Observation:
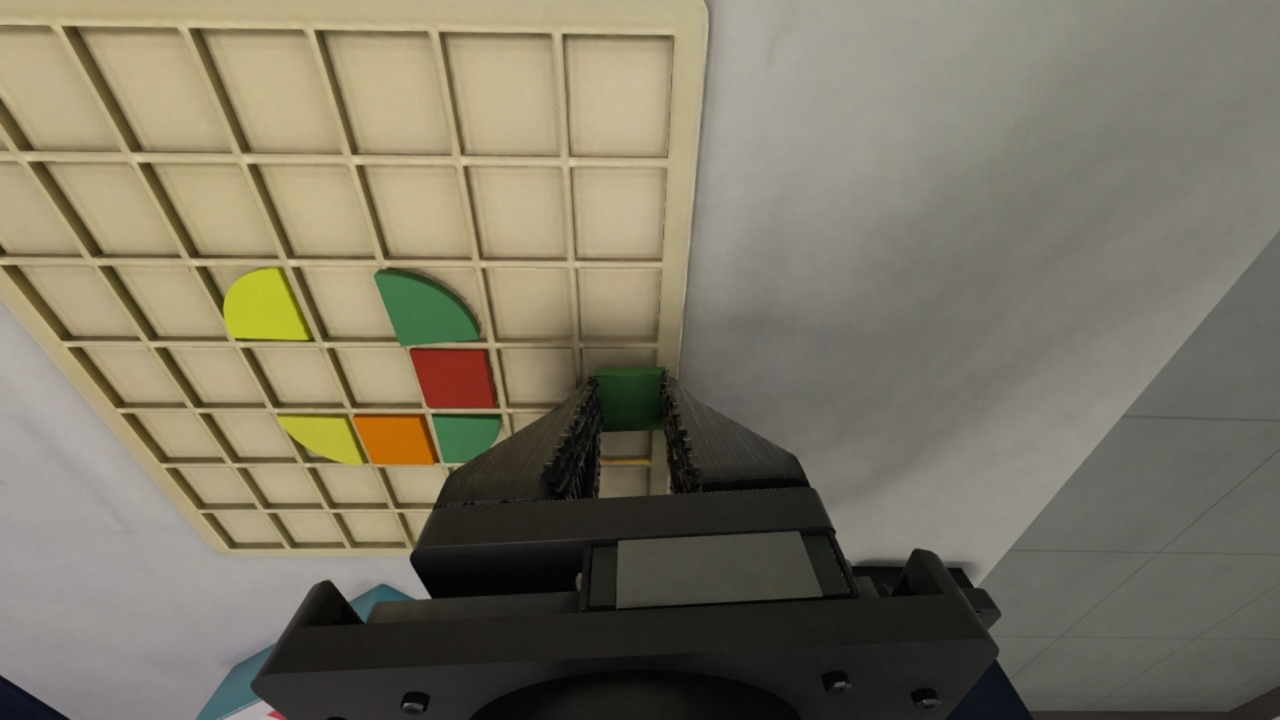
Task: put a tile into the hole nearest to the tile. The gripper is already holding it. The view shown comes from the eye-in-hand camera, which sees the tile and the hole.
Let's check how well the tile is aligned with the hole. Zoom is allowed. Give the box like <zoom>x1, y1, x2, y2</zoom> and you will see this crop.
<zoom>550, 280, 720, 450</zoom>
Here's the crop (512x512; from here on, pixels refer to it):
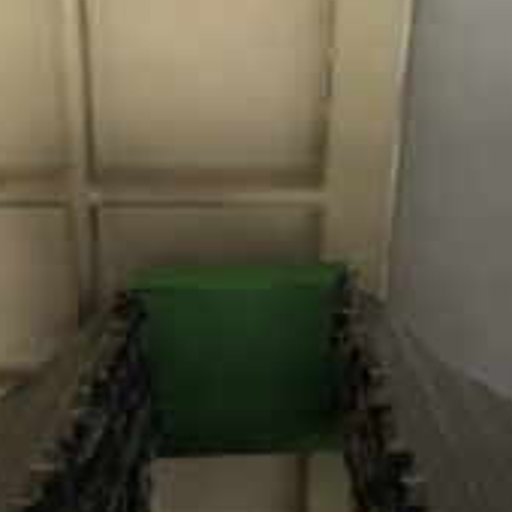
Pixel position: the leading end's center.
(244, 351)
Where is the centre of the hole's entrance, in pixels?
(208, 302)
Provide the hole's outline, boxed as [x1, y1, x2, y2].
[89, 205, 325, 390]
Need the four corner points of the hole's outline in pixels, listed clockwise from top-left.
(89, 205), (325, 207), (316, 390), (101, 388)
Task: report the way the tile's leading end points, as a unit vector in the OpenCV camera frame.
[-0.02, -0.53, 0.85]
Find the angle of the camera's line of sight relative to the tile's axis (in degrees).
37.1°
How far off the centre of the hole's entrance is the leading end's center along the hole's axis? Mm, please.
3.3 mm
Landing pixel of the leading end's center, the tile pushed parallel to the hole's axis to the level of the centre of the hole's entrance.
(244, 335)
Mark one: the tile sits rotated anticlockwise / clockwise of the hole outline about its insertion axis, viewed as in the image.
anticlockwise
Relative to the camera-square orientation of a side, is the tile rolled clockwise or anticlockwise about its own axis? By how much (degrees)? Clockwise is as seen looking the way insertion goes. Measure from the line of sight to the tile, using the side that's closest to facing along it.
anticlockwise, 1.4°
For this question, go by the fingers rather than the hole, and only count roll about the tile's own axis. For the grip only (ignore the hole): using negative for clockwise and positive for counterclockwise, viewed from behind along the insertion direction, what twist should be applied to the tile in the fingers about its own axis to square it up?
1.8°
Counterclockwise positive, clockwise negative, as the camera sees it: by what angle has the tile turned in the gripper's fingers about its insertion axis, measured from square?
-1.8°
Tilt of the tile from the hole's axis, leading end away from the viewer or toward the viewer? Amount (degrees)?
away, 0.8°
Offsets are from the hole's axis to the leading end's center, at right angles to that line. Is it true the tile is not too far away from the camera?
No
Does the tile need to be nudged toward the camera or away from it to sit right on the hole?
Toward it
